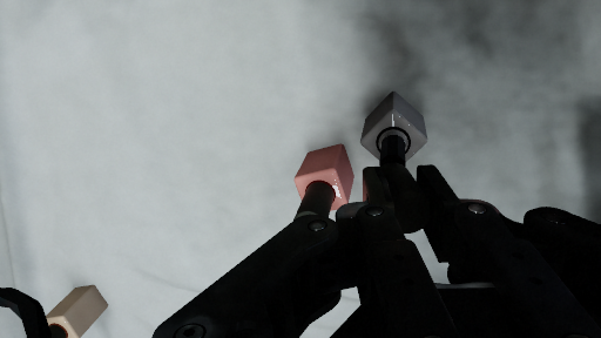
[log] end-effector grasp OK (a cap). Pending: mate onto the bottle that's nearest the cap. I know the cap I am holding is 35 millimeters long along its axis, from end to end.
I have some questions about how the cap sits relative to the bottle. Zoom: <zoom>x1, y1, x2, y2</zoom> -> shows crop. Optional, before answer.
<zoom>330, 110, 450, 230</zoom>
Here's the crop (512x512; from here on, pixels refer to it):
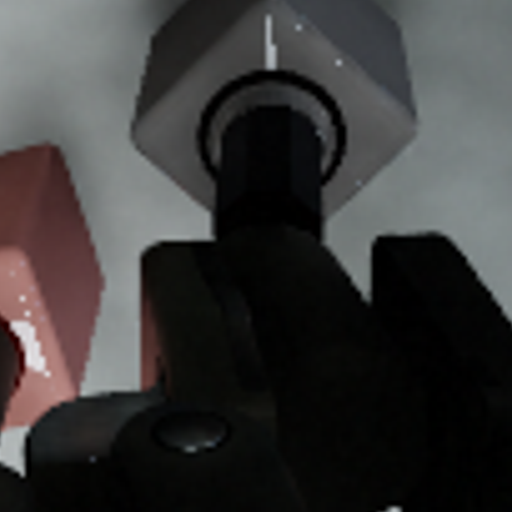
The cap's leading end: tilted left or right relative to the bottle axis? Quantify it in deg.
Left, 10 degrees
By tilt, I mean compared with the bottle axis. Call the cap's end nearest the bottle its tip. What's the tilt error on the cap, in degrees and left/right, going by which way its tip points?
10° left
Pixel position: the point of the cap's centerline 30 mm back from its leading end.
[324, 417]
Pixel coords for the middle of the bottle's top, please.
[268, 241]
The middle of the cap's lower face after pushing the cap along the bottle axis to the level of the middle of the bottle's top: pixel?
[266, 241]
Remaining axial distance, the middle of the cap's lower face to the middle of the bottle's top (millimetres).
16 mm
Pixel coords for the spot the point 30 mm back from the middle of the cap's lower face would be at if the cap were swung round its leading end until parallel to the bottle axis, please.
[259, 449]
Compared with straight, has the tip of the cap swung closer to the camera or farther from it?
farther
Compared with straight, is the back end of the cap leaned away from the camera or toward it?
Toward the camera
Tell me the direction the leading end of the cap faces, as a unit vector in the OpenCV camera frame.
[0.04, -0.30, 0.95]
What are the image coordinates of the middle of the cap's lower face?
[264, 301]
